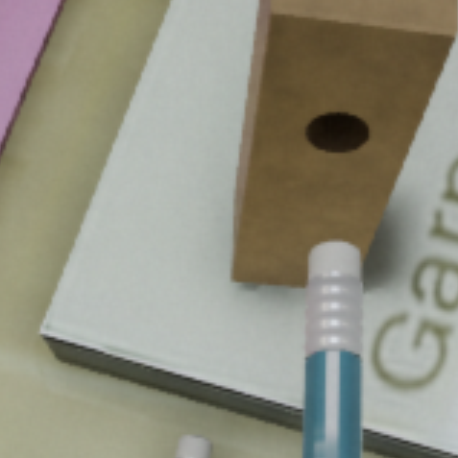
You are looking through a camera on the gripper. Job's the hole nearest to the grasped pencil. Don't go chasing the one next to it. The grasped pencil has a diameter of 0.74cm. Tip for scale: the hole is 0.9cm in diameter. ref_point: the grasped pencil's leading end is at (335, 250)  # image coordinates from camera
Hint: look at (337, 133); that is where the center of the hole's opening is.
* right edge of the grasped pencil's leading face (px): (361, 250)
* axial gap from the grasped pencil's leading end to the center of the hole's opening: 21.8 mm
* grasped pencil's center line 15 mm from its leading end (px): (333, 359)
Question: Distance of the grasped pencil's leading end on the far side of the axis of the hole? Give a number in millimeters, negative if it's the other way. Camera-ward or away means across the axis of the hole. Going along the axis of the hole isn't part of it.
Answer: -6.6
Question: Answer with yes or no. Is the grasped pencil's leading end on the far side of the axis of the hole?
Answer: no
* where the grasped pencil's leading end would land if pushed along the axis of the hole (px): (337, 102)
